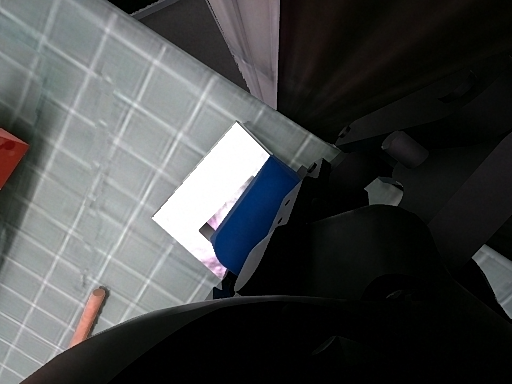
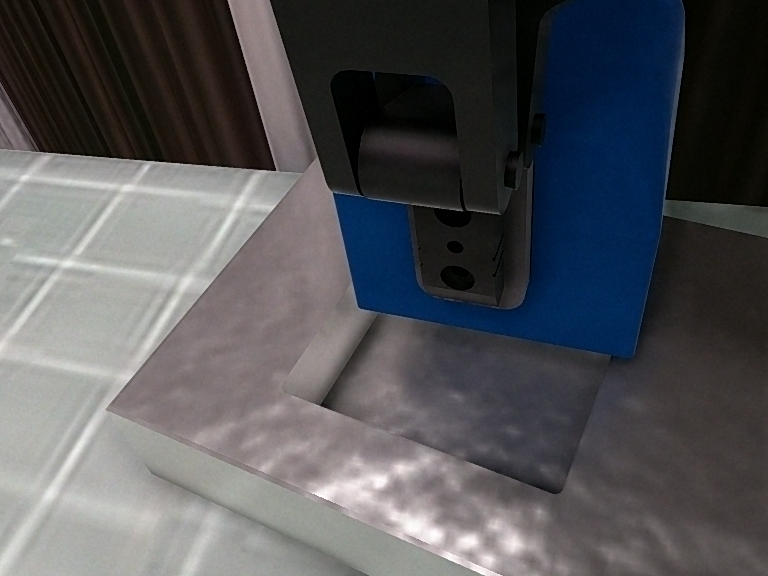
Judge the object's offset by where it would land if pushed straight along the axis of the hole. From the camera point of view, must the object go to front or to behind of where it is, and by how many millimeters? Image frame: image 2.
To front, 24.5 mm
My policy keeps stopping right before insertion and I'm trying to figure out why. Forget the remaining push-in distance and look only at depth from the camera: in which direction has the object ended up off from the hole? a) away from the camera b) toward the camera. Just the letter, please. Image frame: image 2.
a
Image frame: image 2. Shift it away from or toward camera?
Toward
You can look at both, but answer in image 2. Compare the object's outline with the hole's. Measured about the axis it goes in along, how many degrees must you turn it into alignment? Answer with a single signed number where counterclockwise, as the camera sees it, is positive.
-7.8 degrees
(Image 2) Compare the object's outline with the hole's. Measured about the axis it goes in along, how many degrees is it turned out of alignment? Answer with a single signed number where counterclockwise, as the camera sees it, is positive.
+7.8 degrees
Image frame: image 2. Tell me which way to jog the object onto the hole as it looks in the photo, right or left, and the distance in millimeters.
Left, 12.2 millimeters
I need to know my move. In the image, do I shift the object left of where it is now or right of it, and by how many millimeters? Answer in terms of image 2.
Left of it, 12.2 mm
